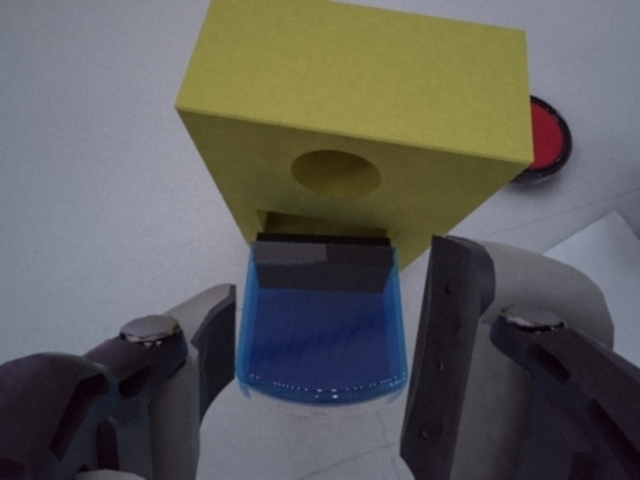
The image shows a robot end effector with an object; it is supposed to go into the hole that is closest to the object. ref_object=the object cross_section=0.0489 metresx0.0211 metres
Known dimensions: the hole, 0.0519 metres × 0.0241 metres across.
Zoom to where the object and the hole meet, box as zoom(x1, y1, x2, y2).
zoom(170, 120, 530, 480)
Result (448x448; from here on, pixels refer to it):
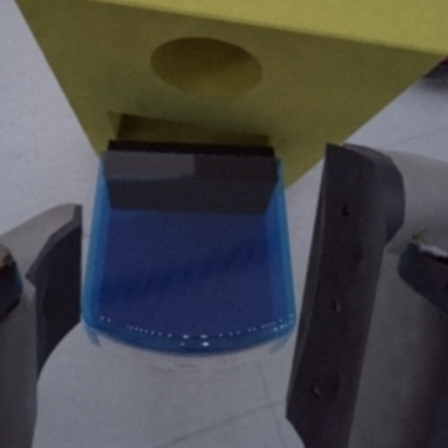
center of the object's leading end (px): (190, 161)
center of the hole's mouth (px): (193, 139)
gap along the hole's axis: 8.3 mm
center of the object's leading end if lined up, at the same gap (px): (189, 164)
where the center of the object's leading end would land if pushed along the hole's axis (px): (194, 135)
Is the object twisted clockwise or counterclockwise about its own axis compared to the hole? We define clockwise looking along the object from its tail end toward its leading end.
counterclockwise
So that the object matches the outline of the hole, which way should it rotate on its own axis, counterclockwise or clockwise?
clockwise
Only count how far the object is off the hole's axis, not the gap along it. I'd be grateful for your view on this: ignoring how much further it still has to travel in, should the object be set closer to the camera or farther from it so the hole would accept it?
farther
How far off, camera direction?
3.2 mm too close to the camera.
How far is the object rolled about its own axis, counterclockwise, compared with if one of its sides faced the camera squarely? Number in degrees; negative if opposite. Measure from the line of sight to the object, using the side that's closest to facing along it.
-2
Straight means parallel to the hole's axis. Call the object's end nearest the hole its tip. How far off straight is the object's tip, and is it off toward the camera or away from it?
24°, away from the camera
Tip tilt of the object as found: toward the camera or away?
As found, the tip is tilted 24° away from the camera.
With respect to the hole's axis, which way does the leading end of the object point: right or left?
left
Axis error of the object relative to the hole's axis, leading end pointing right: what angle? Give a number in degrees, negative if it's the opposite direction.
-6
